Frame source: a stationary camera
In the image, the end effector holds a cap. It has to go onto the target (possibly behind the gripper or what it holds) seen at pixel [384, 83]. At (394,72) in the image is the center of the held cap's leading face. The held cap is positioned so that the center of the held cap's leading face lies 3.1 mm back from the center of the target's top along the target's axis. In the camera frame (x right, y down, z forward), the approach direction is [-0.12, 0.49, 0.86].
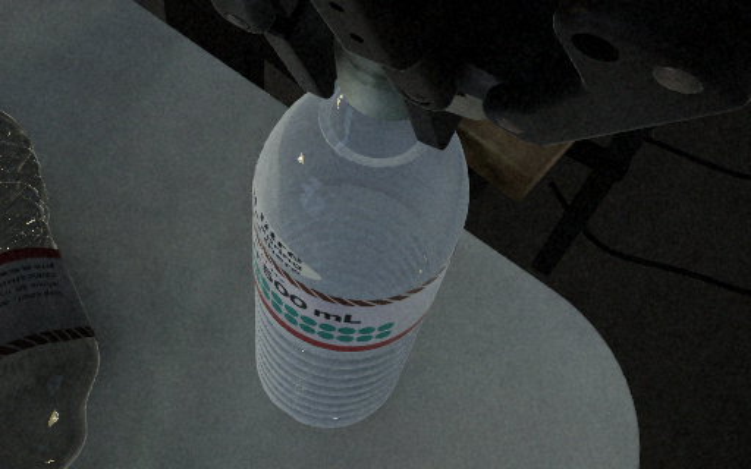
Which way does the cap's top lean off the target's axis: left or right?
Left
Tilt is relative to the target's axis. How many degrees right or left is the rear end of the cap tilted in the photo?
7° left.
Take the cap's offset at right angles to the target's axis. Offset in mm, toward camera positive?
-1.1 mm
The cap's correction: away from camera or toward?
Toward the camera.
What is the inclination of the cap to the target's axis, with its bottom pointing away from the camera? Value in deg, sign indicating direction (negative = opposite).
6
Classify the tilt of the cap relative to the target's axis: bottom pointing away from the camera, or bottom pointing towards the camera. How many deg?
6 deg away
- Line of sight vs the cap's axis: 36 deg
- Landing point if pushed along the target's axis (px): (392,81)
